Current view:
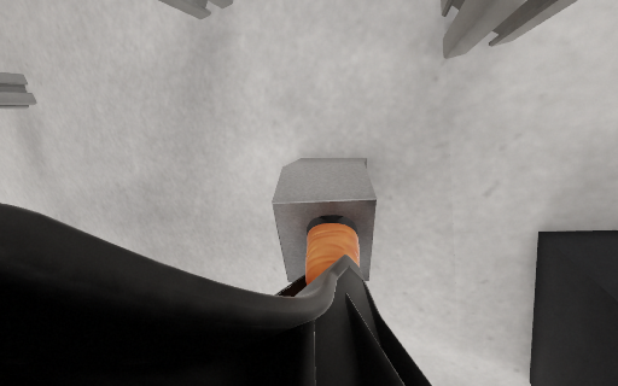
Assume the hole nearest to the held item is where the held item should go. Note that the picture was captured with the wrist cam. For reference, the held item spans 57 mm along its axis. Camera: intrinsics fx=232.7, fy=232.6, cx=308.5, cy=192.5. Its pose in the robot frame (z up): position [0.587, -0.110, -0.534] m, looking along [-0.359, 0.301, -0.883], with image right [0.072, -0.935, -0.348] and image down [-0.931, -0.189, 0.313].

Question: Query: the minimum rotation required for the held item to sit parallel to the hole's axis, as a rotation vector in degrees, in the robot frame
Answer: [3, -3, -1]

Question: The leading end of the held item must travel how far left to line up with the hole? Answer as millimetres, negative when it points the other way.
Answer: 0.3

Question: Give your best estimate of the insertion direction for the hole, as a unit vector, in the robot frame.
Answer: [0.21, 0.32, -0.92]

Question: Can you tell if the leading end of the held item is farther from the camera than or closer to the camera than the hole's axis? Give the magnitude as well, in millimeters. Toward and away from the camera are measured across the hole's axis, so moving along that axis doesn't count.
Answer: 0.1 mm farther
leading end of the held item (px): (331, 241)
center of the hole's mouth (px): (331, 234)
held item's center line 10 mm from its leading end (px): (332, 253)
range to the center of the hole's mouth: 15.0 cm
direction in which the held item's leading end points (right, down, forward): [0.08, -0.49, 0.87]
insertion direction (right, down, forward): [0.04, -0.55, 0.84]
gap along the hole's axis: 5.8 mm
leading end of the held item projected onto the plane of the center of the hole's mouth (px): (331, 234)
